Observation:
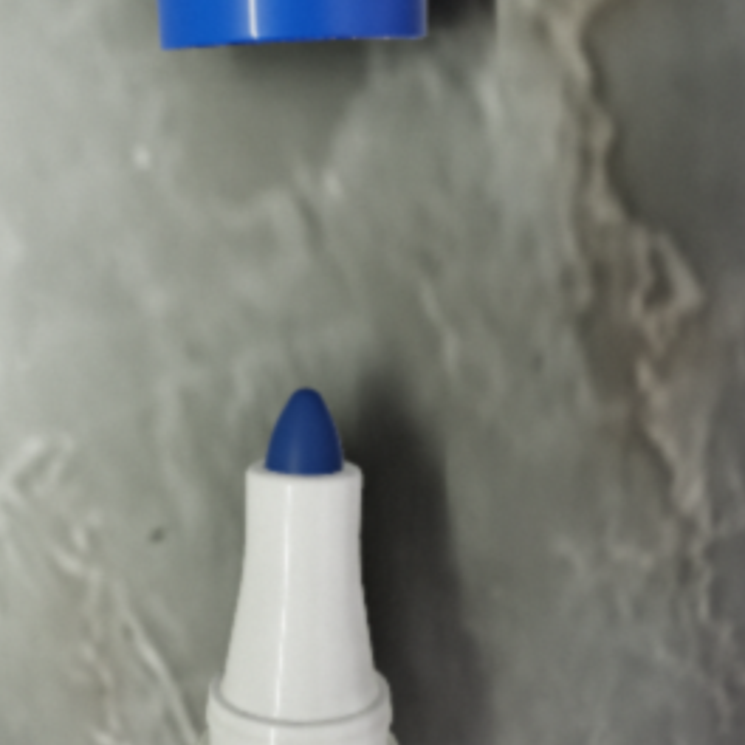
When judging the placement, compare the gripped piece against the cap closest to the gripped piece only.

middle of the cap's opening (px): (293, 40)
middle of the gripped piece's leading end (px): (306, 387)
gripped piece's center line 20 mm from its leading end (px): (299, 694)
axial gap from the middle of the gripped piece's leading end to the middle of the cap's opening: 20.3 mm
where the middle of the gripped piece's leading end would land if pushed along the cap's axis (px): (289, 40)
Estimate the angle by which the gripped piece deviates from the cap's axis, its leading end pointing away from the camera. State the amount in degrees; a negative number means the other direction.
+13
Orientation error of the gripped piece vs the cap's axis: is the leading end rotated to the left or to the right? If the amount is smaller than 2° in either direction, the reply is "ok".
right
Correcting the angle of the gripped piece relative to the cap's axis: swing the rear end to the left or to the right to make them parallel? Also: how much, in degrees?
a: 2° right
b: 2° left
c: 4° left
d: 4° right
d
